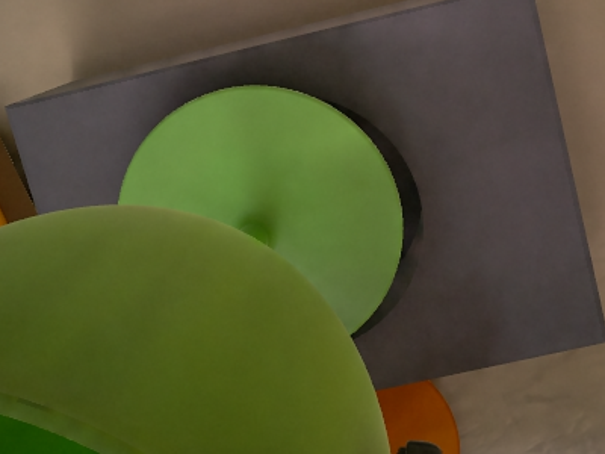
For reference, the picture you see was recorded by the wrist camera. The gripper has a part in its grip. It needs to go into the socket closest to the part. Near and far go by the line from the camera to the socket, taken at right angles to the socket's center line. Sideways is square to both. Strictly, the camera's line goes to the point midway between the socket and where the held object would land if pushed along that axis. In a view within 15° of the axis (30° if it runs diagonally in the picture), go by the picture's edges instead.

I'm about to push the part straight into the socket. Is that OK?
No. Shift the part 7.1 mm right and 3.9 mm farther from the camera. Then guide it straight in.
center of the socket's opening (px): [288, 226]
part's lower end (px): [260, 226]
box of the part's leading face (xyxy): [119, 85, 402, 361]
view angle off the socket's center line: 19°
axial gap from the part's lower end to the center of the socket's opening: 21.1 mm
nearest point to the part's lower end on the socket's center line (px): [277, 250]
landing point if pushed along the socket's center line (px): [272, 204]
